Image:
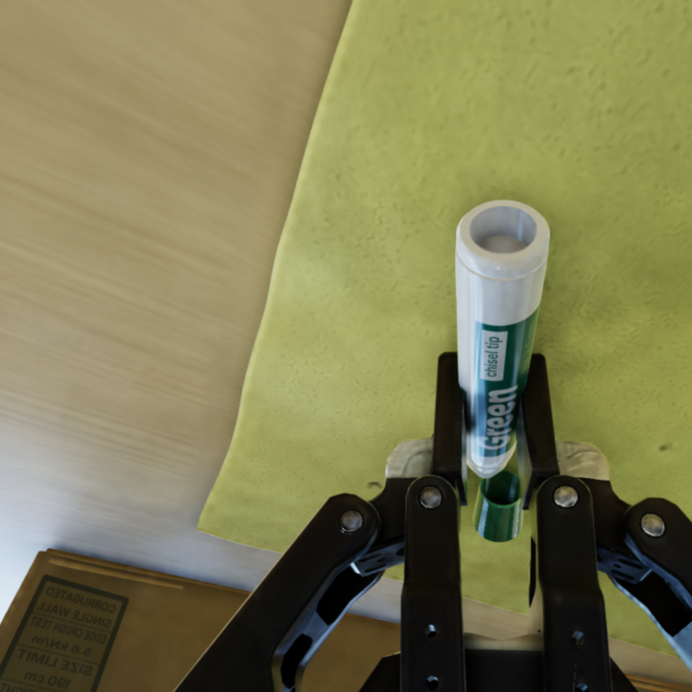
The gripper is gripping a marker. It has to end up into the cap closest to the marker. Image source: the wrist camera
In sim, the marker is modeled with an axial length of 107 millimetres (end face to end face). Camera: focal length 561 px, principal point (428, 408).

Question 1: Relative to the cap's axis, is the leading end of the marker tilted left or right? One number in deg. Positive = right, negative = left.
0
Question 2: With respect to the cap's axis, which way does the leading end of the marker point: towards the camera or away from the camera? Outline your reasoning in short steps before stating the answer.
If it were straight, the marker would be seen about 36° from end-on
It's seen about 24° from end-on
Its rear end leans 36 - 24 = 12° towards the camera, so its leading end points away from the camera
So: away
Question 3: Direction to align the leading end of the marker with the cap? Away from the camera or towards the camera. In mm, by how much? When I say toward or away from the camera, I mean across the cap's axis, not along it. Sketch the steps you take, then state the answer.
Leading end at (485, 467), cap at (501, 487)
Gap along the axis ≈ 8.5 mm
Pushed straight in, it lands at (484, 481)
Its miss has a component of 3.5 px away from the camera
Scale that way ≈ 2.32 px/mm
Offset = 3.5 / 2.32 = 1.5 mm
So: towards, 1.5 mm
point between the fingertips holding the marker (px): (489, 373)
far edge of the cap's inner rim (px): (503, 470)
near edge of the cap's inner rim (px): (500, 505)
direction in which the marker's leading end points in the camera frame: [0.06, 0.50, 0.86]
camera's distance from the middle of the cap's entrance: 20.4 cm
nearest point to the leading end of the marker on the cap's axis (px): (503, 473)
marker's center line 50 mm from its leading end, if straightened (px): (495, 363)
